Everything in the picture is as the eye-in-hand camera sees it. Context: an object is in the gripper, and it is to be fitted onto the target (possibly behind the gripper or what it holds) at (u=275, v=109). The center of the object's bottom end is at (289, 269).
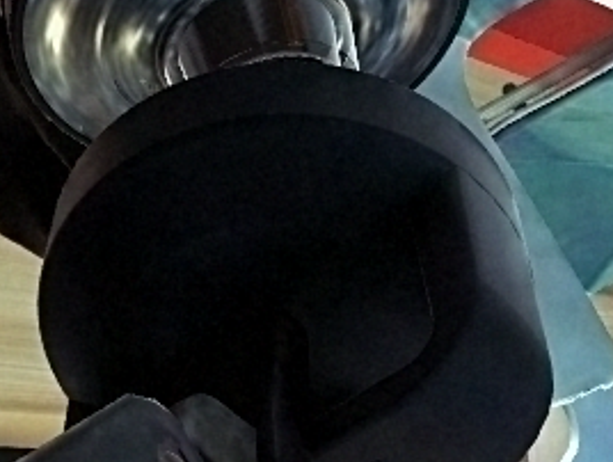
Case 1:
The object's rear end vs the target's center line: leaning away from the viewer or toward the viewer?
toward
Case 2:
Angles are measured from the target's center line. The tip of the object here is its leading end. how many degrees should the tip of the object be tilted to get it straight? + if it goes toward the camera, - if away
+21.8°
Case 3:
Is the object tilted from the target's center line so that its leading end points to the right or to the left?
right
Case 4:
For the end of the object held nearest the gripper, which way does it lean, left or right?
left
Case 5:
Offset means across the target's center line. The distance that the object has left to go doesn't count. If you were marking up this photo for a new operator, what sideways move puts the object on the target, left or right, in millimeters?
Right, 4.9 mm
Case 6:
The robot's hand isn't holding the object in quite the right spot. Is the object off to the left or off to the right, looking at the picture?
It's off to the left.
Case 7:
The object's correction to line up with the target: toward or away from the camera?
Toward
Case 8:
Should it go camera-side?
Yes.
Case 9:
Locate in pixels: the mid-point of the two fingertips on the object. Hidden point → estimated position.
(289, 395)
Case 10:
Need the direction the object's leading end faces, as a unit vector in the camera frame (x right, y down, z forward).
[-0.05, -0.62, 0.78]
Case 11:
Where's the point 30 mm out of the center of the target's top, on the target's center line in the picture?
(322, 267)
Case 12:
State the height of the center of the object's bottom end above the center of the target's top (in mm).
18.2
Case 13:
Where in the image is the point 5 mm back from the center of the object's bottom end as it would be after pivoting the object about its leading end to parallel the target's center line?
(296, 295)
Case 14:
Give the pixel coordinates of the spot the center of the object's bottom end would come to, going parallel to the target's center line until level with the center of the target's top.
(264, 180)
